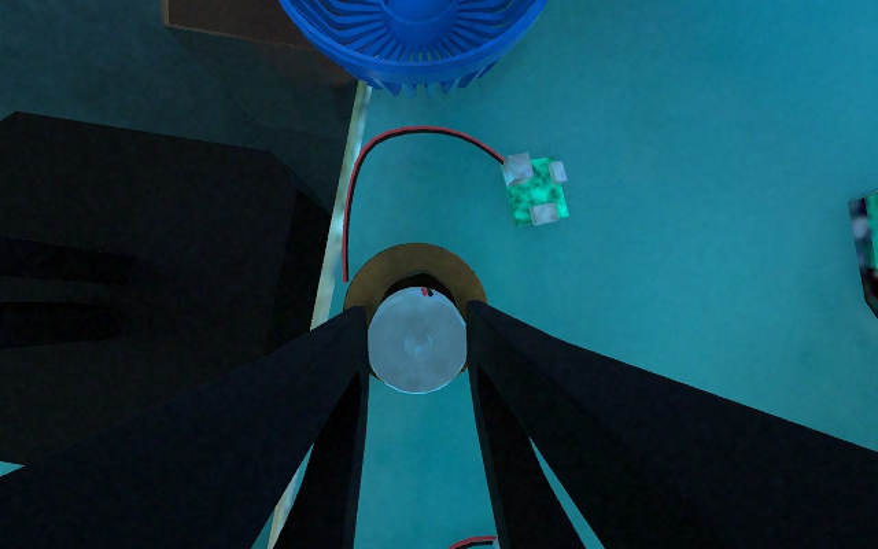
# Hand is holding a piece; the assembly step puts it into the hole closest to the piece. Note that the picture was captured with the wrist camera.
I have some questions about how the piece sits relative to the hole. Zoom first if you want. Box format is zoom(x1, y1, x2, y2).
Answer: zoom(300, 180, 560, 440)
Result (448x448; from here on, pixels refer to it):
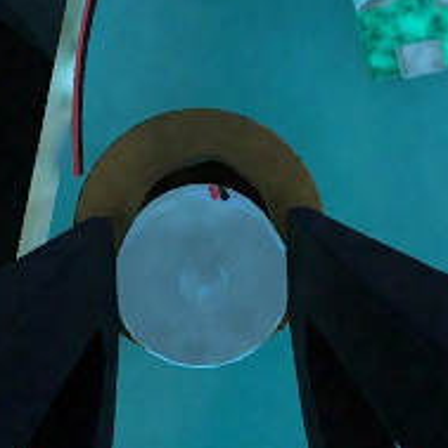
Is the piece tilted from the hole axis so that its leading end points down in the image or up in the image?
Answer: up
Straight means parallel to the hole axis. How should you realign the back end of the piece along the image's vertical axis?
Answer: Tilt it up
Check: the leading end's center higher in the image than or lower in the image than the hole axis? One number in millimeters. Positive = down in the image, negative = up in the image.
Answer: +4
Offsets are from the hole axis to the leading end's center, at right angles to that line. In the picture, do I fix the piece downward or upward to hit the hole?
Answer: Fix it upward in the picture.
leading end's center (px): (201,261)
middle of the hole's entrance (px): (198,232)
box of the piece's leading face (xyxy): [122, 184, 279, 337]
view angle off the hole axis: 4°
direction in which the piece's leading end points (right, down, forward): [-0.08, -0.09, 0.99]
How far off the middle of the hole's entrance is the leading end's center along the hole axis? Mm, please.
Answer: Hard to tell when looking along the axis: probably 0 to 10 mm. A look from the side would help.
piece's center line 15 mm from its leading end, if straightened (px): (194,270)
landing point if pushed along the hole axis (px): (203,260)
